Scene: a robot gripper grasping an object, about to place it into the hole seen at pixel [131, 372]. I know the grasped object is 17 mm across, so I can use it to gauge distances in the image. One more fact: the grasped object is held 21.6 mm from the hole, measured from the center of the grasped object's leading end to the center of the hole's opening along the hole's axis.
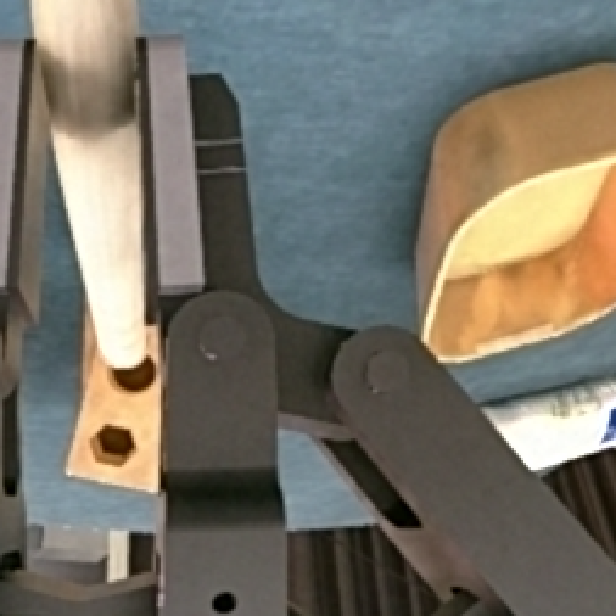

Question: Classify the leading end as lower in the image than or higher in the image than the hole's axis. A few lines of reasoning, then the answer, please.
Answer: Leading end at (123, 344), hole at (131, 372)
Gap along the axis ≈ 21.6 mm
Pushed straight in, it lands at (126, 344)
Its miss has a component of 27.7 px toward the top of the picture
Scale that way ≈ 2.66 px/mm
Offset = 27.7 / 2.66 = 10.4 mm
So: higher
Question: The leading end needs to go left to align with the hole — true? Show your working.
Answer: Leading end at (123, 344), hole at (131, 372)
Gap along the axis ≈ 21.6 mm
Pushed straight in, it lands at (126, 344)
Its miss has a component of 4.7 px left
Scale that way ≈ 2.85 px/mm
Offset = 4.7 / 2.85 = 1.6 mm
So: no
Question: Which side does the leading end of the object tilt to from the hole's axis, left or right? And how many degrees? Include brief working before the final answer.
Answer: Leading end at (123, 344)
50 mm back along its center line: (118, 303)
If it were straight, that would be at (114, 342)
The difference has a component of 4.4 px right
At about 3.64 px/mm, that's 4.4 / 3.64 = 1.2 mm
Its rear end leans asin(1.2 / 50) = 1° that way, so its leading end points left
So: 1° left
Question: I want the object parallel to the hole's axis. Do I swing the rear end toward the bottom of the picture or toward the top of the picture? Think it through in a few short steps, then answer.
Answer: Leading end at (123, 344)
50 mm back along its center line: (118, 303)
If it were straight, that would be at (114, 342)
The difference has a component of 38.5 px toward the top of the picture
At about 3.43 px/mm, that's 38.5 / 3.43 = 11.2 mm
Its rear end leans asin(11.2 / 50) = 13° that way, so its leading end points toward the bottom of the picture
So: down
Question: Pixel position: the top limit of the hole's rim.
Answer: (131, 348)
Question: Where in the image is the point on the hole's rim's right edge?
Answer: (156, 371)
